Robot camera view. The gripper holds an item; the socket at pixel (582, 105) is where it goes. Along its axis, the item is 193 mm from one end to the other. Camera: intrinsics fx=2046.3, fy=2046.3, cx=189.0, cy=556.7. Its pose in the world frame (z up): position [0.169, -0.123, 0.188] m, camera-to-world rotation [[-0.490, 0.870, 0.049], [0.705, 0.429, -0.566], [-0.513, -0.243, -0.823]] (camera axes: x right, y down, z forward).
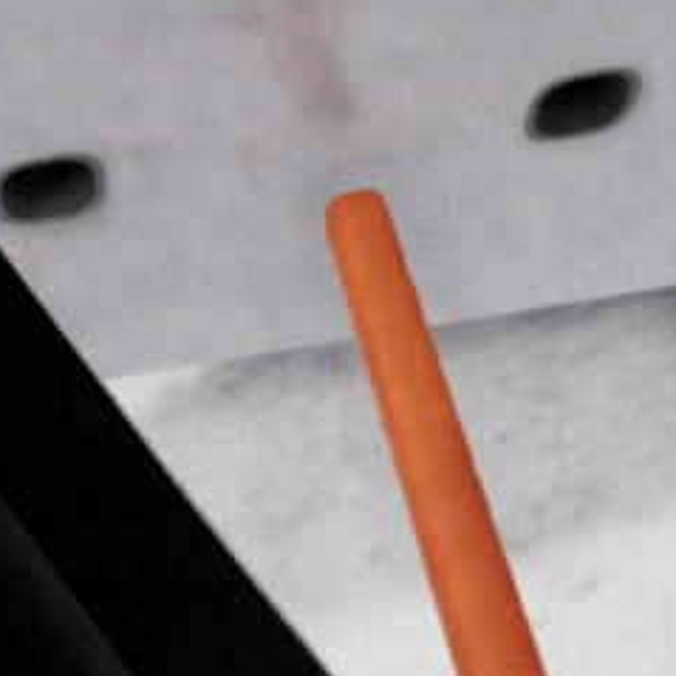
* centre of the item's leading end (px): (350, 201)
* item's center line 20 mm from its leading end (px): (426, 442)
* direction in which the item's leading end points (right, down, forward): [-0.25, -0.92, 0.29]
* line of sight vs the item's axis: 65°
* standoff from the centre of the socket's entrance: 4.4 mm
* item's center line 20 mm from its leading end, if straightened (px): (409, 436)
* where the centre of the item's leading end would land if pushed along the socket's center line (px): (337, 152)
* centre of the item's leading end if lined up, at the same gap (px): (597, 153)
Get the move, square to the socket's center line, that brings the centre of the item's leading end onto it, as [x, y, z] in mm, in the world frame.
[-12.2, 11.4, -8.9]
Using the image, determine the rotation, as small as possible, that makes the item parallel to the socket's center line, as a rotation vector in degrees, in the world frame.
[5, -5, -1]
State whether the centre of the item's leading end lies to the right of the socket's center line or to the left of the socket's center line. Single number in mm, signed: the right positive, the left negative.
-18.5
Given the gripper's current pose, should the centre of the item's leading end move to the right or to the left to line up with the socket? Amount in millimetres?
18.5 mm right
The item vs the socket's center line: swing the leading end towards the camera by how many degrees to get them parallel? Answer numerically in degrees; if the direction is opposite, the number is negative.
-6
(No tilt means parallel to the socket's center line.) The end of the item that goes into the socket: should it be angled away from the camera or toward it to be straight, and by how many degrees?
Away from the camera, 6°
